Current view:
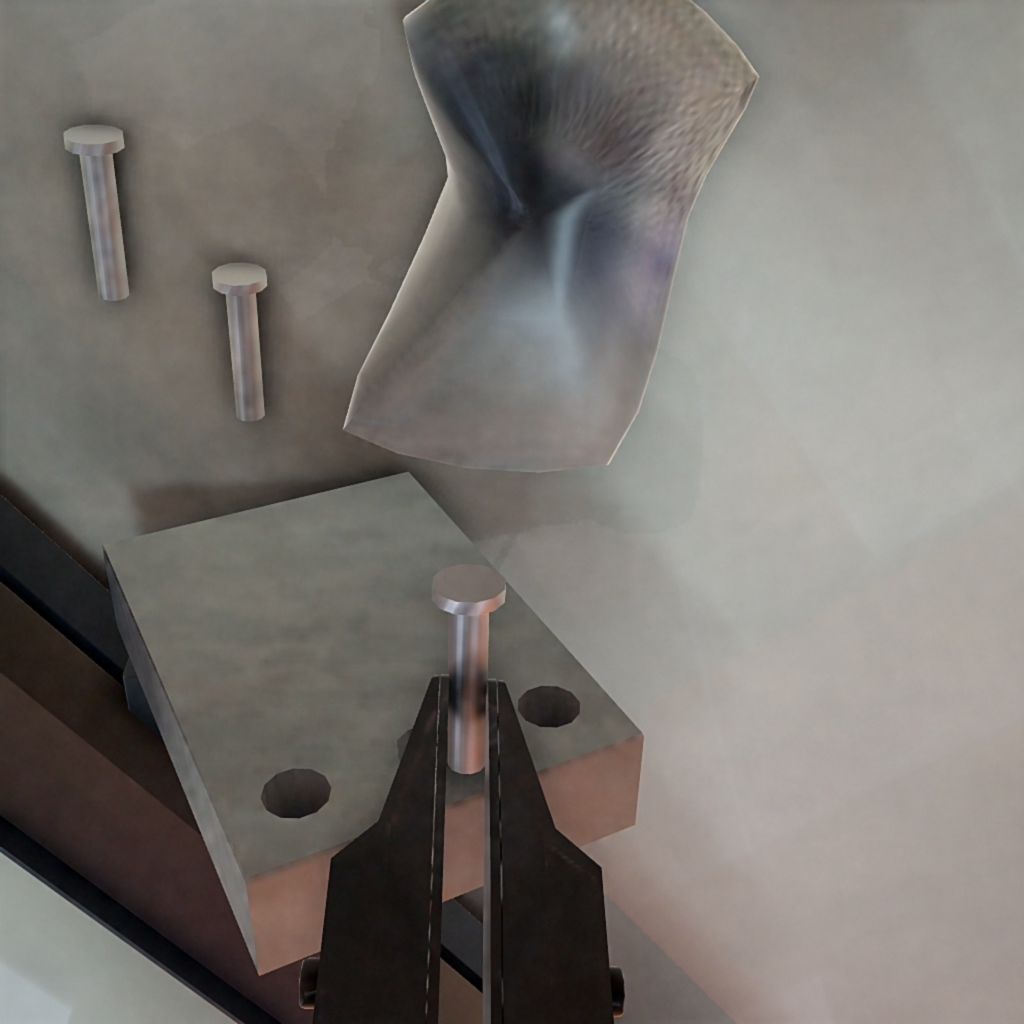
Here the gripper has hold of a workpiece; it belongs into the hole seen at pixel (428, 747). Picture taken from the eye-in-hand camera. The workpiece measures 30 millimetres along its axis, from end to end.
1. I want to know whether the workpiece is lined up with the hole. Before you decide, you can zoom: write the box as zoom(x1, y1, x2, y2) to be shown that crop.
zoom(280, 530, 640, 890)
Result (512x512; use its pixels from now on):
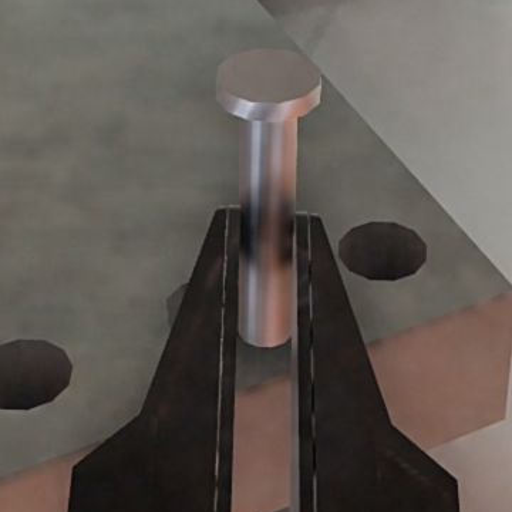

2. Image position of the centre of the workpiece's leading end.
[265, 329]

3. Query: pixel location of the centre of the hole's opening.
[211, 309]

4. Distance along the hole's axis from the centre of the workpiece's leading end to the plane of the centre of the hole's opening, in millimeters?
2 mm

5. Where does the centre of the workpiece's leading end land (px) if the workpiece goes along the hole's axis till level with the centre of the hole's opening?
[265, 347]

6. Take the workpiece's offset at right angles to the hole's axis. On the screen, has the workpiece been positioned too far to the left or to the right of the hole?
It has been positioned too far to the right.

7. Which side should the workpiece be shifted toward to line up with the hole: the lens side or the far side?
the far side

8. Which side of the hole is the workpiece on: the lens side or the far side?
the lens side

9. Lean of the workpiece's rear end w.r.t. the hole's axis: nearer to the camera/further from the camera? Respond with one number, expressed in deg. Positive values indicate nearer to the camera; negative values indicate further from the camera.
-4
